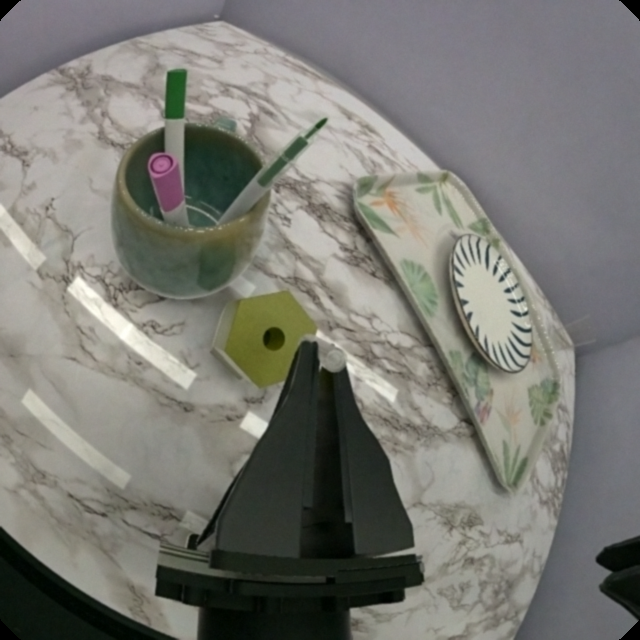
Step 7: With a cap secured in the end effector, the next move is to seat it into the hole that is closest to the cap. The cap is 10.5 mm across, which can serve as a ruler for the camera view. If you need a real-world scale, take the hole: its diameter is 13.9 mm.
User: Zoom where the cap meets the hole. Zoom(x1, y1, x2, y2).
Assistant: zoom(240, 260, 390, 410)
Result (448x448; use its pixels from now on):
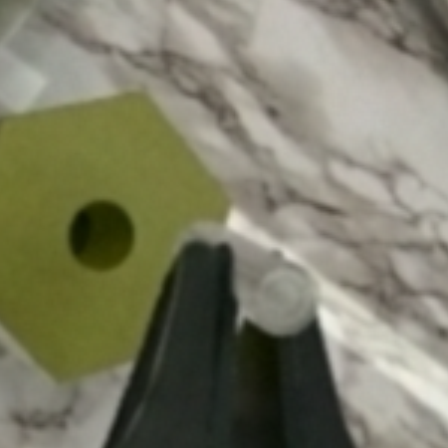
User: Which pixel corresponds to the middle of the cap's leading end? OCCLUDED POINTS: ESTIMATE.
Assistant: [204, 252]
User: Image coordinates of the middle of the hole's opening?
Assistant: [101, 235]
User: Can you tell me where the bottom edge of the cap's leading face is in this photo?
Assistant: [199, 284]
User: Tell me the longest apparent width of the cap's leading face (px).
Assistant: 65
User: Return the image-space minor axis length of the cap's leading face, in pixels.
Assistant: 62
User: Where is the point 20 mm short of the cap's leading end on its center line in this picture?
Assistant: [238, 272]
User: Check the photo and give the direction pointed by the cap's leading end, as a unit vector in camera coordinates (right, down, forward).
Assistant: [-0.27, -0.06, 0.96]
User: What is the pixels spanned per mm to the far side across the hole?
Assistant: 4.8
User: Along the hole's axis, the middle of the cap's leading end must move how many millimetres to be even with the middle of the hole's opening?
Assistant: 33 mm
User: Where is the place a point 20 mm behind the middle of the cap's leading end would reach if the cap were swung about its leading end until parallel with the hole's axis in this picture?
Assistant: [270, 262]
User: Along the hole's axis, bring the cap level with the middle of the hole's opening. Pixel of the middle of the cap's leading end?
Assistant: [125, 240]
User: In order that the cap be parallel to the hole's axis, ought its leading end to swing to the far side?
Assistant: no
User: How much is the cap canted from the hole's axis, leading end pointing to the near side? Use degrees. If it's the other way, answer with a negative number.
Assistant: -13
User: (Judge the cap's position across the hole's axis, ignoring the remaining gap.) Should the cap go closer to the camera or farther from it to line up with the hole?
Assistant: Closer
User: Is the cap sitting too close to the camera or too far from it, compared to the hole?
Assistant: Too far
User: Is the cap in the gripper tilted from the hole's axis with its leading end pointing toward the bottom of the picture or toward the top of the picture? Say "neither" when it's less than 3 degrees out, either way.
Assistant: up
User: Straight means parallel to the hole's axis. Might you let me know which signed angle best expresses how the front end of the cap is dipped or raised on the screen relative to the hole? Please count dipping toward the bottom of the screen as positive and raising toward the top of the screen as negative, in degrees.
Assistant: -6°
